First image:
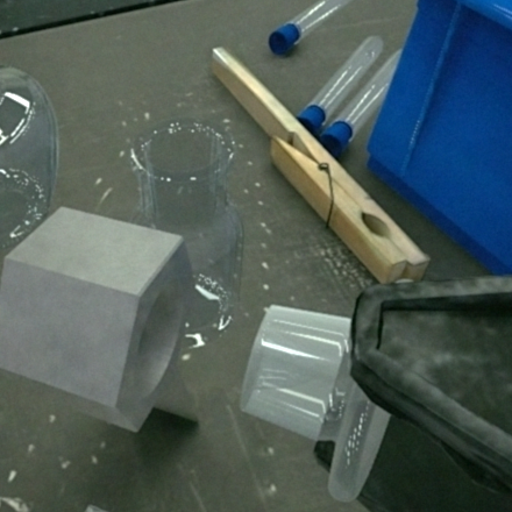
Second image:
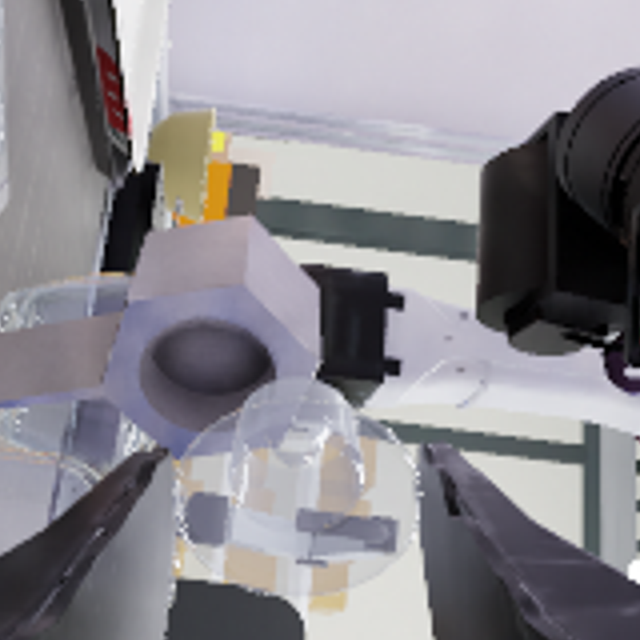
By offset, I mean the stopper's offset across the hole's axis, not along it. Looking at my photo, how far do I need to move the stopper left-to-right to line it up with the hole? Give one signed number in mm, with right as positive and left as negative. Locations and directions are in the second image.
-17.0 mm
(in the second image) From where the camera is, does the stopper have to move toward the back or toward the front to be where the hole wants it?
back
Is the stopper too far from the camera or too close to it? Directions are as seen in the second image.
Too close to the camera, by 8.1 mm.
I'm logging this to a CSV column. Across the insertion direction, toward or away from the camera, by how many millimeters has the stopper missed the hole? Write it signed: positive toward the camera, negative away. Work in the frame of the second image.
8.1
